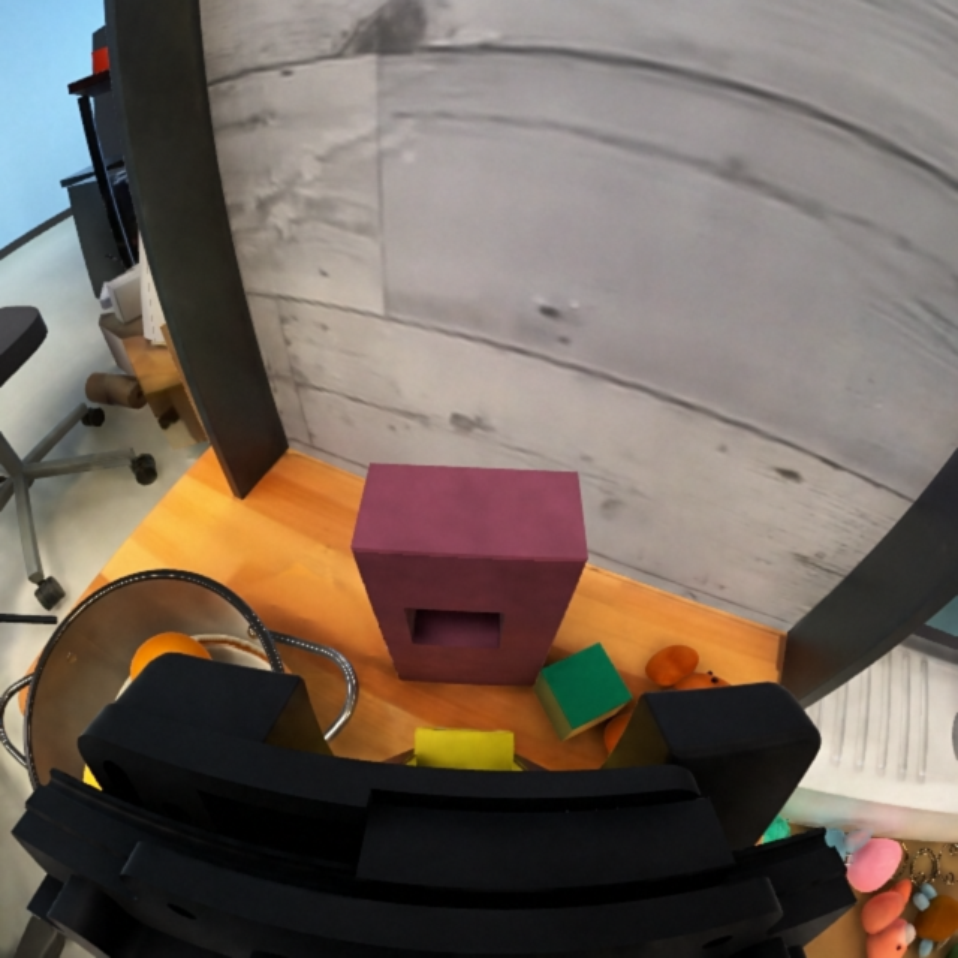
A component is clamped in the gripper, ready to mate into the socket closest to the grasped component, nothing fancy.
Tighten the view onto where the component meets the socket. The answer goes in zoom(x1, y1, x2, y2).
zoom(340, 520, 630, 810)
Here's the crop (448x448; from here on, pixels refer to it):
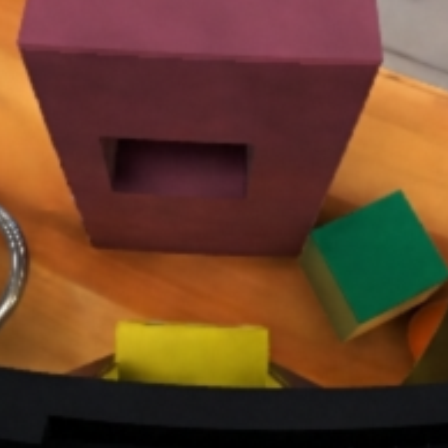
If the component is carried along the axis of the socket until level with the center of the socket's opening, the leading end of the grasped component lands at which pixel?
(202, 176)
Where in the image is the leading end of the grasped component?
(195, 324)
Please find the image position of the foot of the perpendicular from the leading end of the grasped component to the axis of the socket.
(168, 320)
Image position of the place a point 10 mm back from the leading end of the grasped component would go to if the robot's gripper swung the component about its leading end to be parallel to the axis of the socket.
(193, 369)
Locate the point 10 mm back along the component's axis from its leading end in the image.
(193, 370)
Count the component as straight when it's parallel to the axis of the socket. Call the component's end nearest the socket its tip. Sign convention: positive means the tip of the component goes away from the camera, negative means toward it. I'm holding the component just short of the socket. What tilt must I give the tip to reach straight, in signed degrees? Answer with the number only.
13
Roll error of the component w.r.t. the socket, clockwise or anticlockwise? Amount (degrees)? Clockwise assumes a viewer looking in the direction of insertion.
1° anticlockwise
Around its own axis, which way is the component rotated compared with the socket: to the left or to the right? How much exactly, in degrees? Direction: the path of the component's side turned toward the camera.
1° left
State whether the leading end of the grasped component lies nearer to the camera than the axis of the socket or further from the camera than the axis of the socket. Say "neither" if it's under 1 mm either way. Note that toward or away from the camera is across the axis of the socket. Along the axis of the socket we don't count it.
further
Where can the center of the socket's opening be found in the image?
(177, 171)
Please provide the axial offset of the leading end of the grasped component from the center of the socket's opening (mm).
34.7
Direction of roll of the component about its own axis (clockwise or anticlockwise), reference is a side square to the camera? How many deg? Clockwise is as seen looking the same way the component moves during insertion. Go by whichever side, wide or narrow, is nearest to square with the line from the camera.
2° anticlockwise
